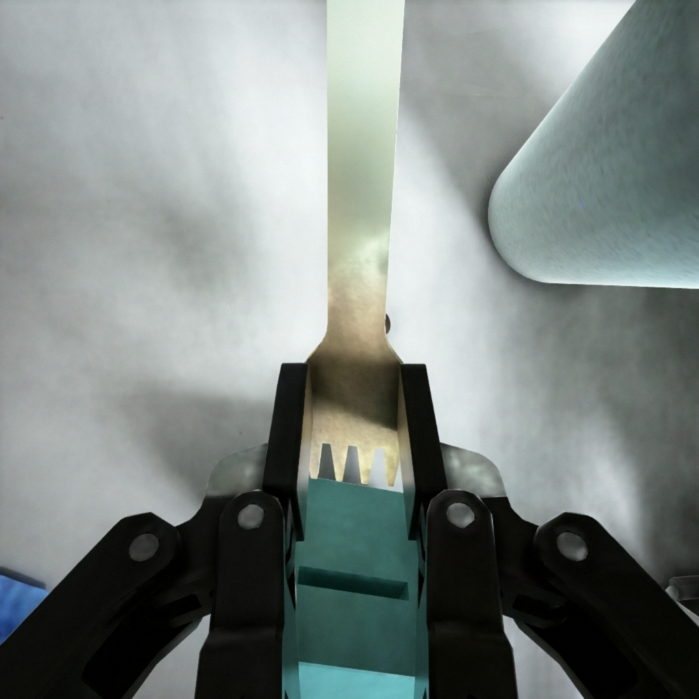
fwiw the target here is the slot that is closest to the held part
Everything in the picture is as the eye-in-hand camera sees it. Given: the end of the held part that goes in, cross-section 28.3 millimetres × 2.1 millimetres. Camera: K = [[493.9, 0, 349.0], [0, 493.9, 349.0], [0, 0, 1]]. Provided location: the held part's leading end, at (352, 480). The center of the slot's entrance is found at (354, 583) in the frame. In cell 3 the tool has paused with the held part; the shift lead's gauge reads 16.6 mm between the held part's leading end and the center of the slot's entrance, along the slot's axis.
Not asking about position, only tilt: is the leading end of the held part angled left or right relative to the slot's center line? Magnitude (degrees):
Right, 12.7°
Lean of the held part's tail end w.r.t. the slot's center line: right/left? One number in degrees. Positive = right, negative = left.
-12.7
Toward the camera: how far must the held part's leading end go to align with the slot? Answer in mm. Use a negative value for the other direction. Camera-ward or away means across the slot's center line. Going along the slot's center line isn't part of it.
19.8
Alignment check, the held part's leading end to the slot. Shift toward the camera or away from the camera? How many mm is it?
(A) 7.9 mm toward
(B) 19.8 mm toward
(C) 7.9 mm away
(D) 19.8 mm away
B
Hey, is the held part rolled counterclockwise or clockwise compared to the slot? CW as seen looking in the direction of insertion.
Clockwise
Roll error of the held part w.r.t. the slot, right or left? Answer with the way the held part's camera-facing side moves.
Left
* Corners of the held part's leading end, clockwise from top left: (311, 473), (394, 481), (393, 487), (310, 478)
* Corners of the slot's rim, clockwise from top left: (299, 565), (407, 582), (409, 600), (297, 584)
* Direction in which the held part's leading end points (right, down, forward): [-0.02, 0.87, 0.49]
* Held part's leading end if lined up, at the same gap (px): (369, 546)
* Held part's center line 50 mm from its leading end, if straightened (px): (399, 340)
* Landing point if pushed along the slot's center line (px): (339, 516)
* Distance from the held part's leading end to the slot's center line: 22.5 mm
